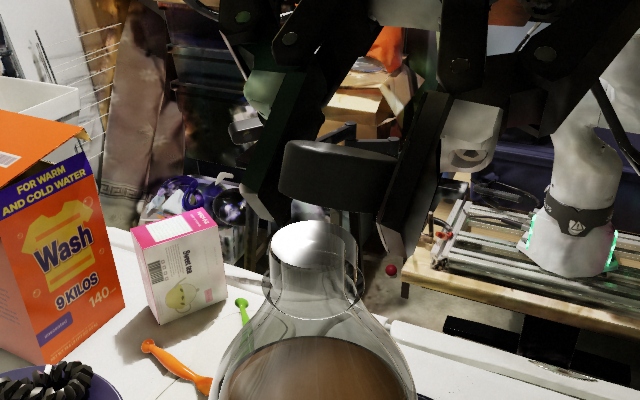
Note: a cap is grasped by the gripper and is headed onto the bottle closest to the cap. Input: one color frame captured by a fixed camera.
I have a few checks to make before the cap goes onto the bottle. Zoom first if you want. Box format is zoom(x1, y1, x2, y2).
zoom(230, 60, 480, 310)
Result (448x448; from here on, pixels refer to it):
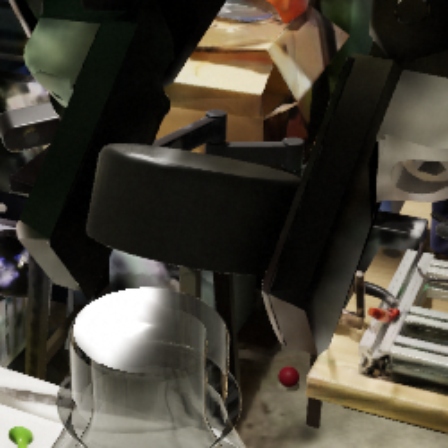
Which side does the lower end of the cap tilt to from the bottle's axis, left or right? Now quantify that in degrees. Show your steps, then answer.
Lower end at (188, 247)
10 mm back along its center line: (201, 180)
If it were straight, that would be at (189, 185)
The difference has a component of 12.4 px right
At about 7.09 px/mm, that's 12.4 / 7.09 = 1.7 mm
Its upper end leans asin(1.7 / 10) = 10° that way, so its lower end points left
So: left, 10°
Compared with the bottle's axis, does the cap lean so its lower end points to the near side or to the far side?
near side
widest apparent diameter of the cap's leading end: 209 px
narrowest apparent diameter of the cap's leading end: 37 px
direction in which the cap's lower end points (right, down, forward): [-0.17, 0.97, 0.18]
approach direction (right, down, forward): [0.01, 0.88, 0.48]
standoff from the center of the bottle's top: 13.9 mm
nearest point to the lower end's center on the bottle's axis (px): (147, 245)
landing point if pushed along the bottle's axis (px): (188, 328)
